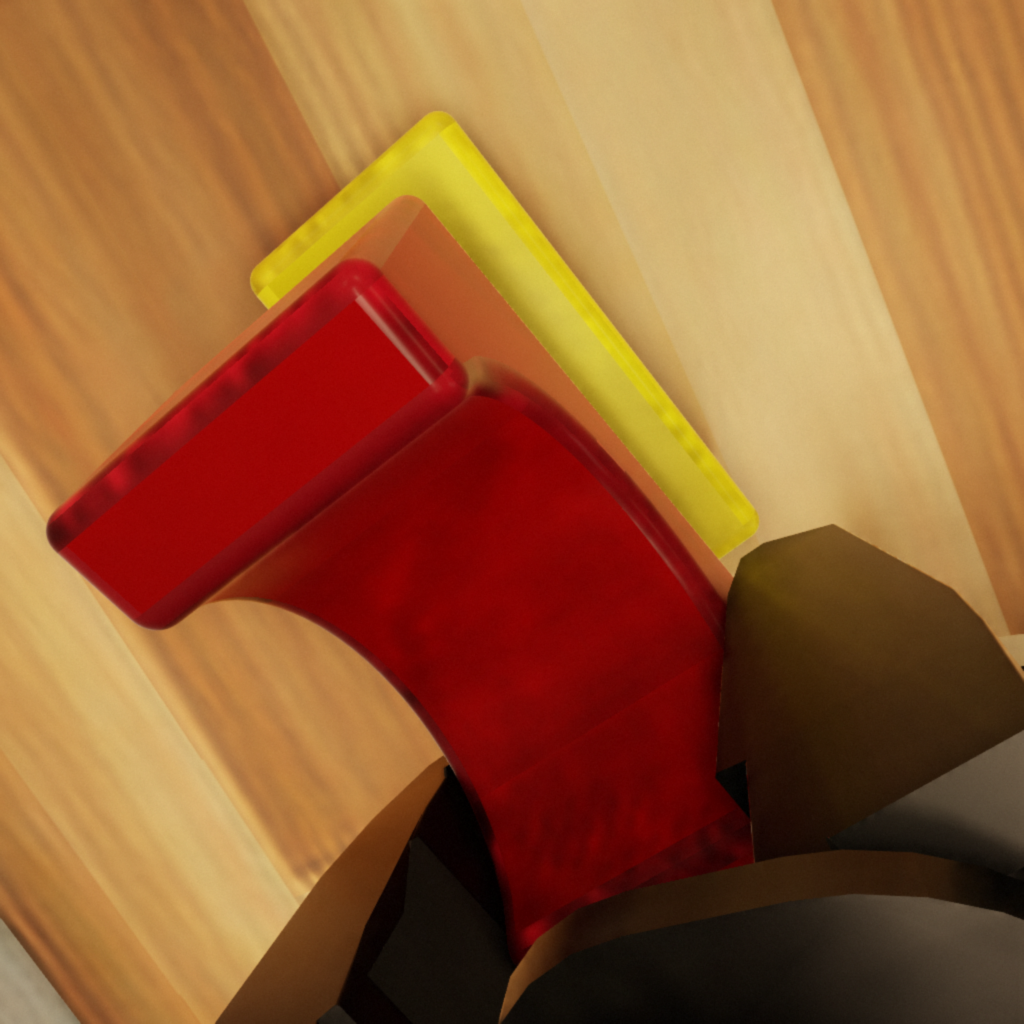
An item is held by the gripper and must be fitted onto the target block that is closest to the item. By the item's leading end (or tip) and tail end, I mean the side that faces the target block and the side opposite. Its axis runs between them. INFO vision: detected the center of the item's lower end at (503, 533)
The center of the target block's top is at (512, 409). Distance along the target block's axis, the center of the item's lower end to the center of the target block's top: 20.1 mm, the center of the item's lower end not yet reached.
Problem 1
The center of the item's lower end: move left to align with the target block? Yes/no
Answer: No
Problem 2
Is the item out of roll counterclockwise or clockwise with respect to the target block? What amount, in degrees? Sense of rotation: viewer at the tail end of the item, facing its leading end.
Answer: 0°
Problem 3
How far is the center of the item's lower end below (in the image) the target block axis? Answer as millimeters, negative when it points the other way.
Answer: 8.0
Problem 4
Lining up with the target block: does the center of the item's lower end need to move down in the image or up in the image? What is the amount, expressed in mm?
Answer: 8.0 mm up
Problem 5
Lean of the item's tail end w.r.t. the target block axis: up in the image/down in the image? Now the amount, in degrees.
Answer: 8° down
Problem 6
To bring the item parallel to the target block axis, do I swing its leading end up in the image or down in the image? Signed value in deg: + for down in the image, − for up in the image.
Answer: 8
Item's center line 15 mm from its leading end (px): (495, 614)
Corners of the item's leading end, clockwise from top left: (171, 395), (412, 182), (805, 659), (572, 800)
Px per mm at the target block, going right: 8.9
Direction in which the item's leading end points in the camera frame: [0.04, -0.42, 0.90]
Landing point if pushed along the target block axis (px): (506, 477)
